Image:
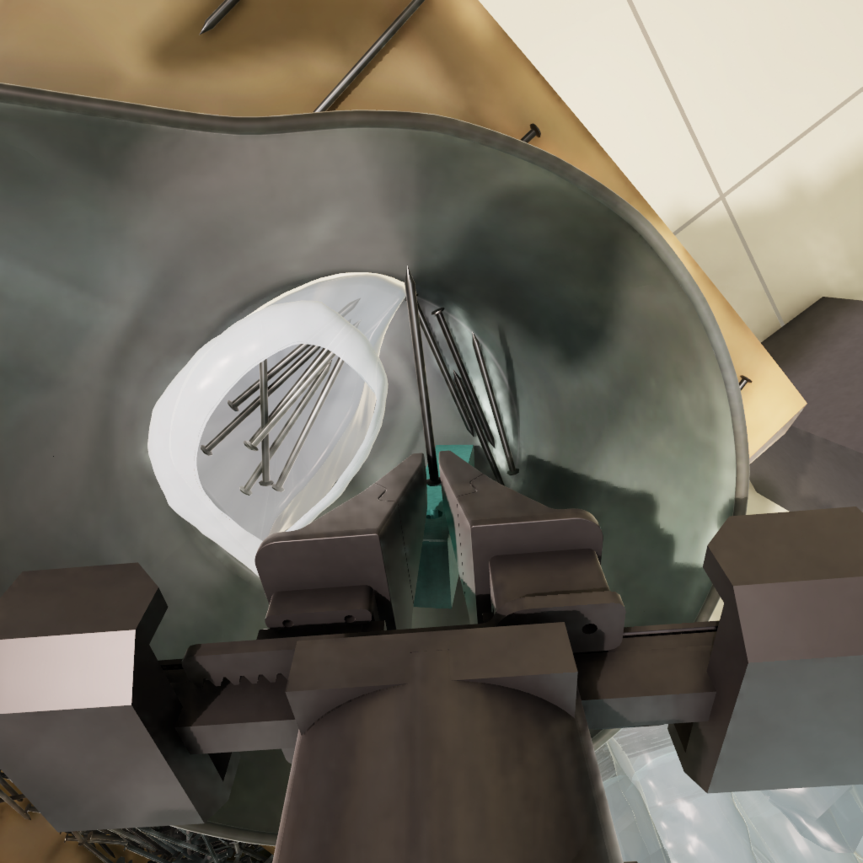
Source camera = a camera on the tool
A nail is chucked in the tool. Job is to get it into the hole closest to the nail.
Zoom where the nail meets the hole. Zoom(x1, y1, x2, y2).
zoom(350, 390, 500, 540)
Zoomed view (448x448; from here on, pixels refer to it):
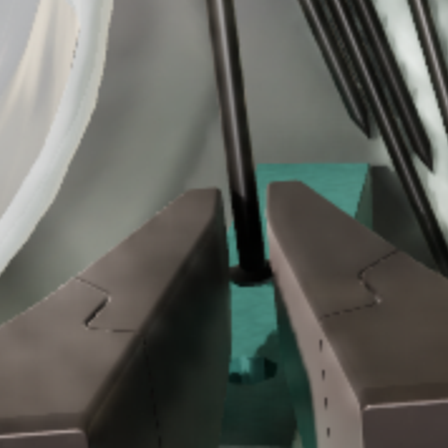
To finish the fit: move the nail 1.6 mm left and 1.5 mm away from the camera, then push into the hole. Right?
Not yet. Tilt the nail's rear end 3° right, pivoting on its leading end. Then make that move, and push it straight in.
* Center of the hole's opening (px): (247, 369)
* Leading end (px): (254, 277)
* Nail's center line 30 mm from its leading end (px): (224, 37)
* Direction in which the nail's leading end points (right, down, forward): [0.12, 0.94, 0.33]
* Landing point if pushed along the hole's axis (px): (260, 374)
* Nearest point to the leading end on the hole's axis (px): (240, 273)
